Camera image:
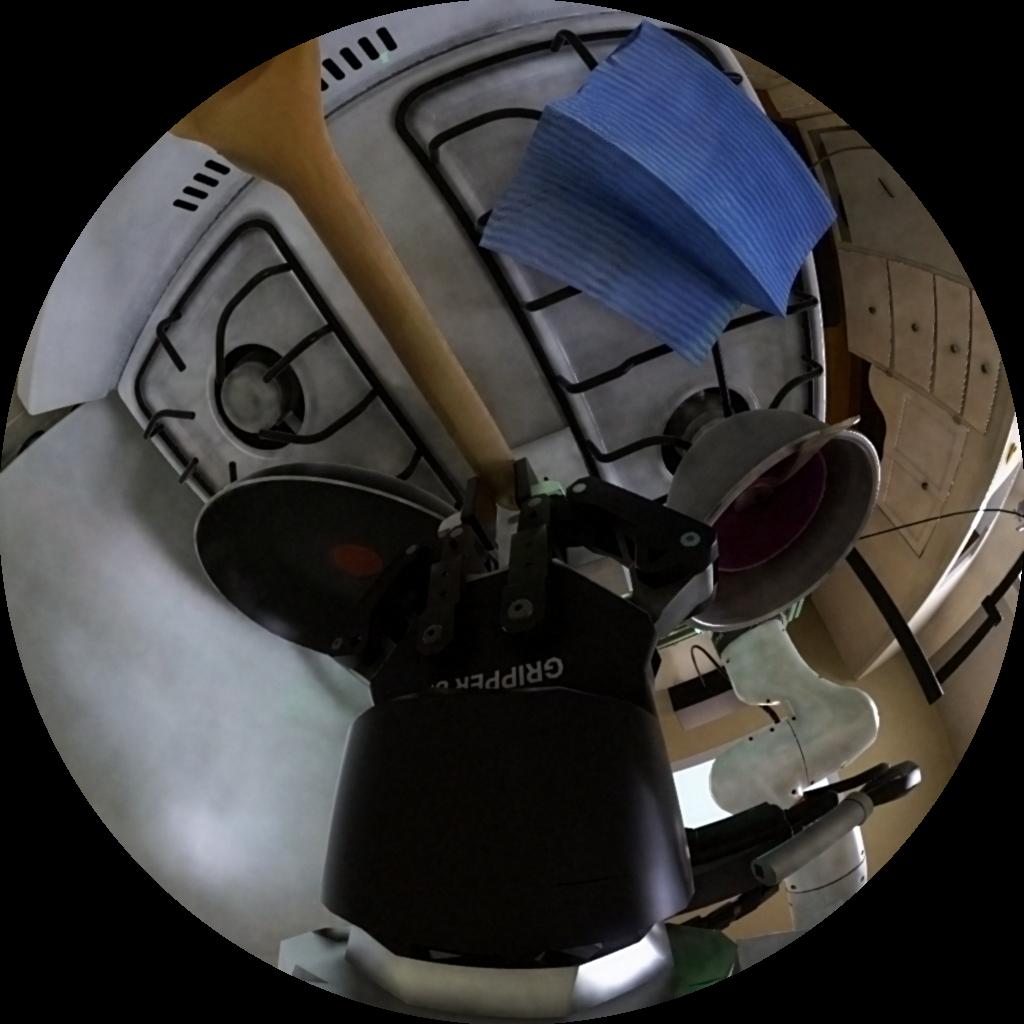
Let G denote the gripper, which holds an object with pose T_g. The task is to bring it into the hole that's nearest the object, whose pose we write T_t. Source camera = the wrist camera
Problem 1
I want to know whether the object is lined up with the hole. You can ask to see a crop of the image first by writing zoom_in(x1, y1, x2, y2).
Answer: zoom_in(420, 400, 580, 560)
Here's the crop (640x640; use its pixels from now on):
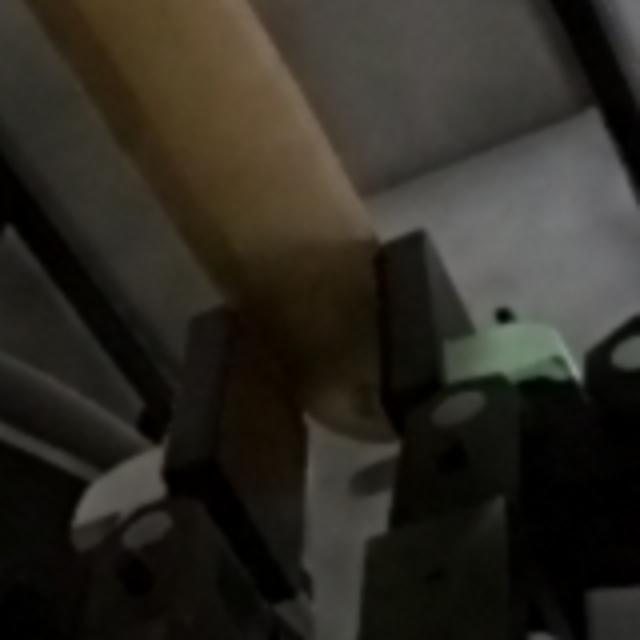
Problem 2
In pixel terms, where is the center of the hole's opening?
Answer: [418, 463]
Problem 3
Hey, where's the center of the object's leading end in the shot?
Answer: [395, 426]
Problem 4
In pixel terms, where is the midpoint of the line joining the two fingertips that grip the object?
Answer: [339, 330]
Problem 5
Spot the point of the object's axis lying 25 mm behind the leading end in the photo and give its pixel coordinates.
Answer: [321, 308]
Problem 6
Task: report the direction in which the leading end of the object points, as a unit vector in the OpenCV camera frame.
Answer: [0.38, 0.57, 0.73]
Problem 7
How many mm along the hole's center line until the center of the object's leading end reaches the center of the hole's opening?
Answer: 8.8 mm
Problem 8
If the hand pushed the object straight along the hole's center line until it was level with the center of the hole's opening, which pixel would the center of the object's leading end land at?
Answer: [419, 471]
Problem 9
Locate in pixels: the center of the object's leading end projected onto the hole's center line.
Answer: [394, 418]
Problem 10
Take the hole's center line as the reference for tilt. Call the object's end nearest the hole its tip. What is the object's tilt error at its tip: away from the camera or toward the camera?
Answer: The tip is off by 10° away from the camera.
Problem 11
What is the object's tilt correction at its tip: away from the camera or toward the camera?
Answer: The tip needs 10° toward the camera.
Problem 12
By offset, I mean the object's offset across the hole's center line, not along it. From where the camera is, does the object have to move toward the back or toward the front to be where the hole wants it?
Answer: back
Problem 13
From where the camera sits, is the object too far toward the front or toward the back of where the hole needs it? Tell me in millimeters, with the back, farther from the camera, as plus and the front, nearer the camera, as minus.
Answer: -1.8 mm
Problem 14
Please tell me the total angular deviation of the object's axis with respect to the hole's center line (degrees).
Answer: 11
